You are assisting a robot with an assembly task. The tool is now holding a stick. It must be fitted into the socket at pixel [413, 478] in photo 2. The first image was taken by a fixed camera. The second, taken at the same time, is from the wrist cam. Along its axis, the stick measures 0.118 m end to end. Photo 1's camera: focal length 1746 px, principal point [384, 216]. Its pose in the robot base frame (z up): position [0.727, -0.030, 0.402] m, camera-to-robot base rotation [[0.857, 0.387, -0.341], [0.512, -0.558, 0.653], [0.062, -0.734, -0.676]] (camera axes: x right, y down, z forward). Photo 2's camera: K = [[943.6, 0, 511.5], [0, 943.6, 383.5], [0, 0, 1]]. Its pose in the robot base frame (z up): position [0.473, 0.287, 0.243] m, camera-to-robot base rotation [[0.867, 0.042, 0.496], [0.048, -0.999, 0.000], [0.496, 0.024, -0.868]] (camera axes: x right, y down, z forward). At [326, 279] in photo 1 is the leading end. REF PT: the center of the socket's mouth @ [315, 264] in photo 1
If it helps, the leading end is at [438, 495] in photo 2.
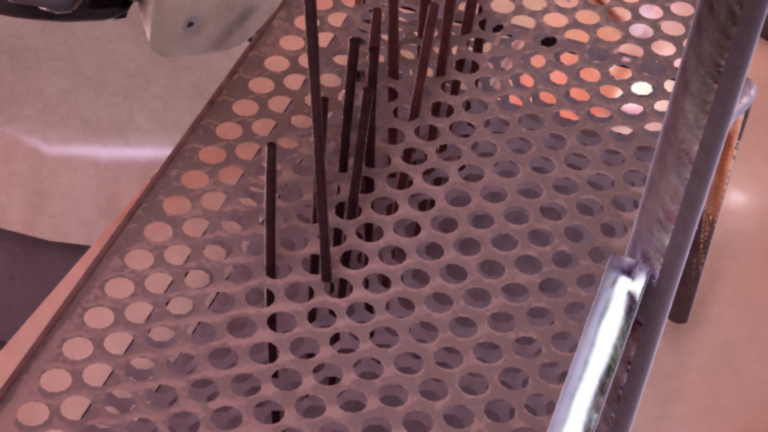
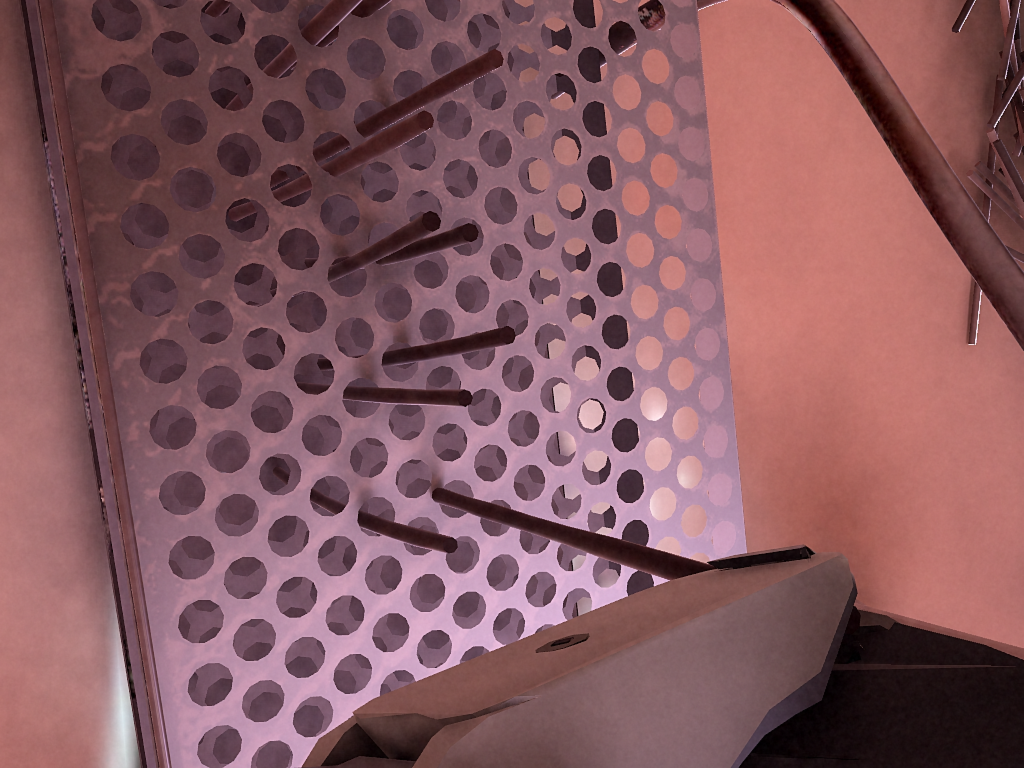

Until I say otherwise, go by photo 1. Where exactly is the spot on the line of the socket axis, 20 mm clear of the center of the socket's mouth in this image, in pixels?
[318, 210]
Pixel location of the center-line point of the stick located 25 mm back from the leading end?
[322, 206]
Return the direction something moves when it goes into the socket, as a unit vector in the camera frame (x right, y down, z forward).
[-0.06, 0.73, 0.68]
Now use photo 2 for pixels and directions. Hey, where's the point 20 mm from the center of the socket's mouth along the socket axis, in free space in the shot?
[457, 490]
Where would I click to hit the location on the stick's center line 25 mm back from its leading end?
[482, 508]
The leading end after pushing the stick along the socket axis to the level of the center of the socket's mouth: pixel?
[438, 495]
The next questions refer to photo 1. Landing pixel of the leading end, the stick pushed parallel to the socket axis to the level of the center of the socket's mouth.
[326, 279]
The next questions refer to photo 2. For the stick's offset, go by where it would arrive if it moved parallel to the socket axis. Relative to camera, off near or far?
Far
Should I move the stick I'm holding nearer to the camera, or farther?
I should move it nearer.
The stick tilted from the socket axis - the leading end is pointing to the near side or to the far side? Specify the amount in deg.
far side, 7 degrees
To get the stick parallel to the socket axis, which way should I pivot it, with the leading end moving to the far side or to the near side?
near side
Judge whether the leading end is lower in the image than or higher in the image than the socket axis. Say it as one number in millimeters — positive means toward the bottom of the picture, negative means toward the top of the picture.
2
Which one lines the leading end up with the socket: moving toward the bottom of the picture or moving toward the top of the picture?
up
